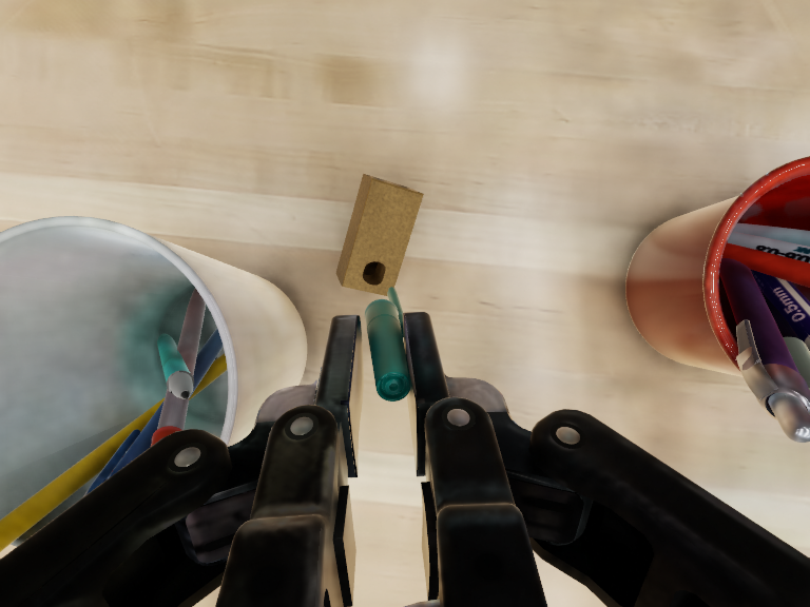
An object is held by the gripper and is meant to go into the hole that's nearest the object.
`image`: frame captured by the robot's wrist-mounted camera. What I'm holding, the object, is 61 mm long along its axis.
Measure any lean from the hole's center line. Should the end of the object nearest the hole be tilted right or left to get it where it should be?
left
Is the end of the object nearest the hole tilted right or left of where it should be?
right
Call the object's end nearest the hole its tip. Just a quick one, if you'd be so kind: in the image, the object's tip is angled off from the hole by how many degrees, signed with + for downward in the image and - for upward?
-1.7°
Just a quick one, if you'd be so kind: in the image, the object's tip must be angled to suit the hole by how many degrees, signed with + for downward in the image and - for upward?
+1.7°
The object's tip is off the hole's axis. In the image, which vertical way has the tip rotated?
Up
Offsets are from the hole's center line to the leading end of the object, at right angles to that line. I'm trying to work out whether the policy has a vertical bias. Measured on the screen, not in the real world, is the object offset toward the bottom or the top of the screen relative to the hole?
Top
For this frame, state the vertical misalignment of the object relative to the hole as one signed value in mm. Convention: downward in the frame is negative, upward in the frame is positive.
+3.7 mm
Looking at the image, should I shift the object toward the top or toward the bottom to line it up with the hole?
Shift it toward the bottom of the image.
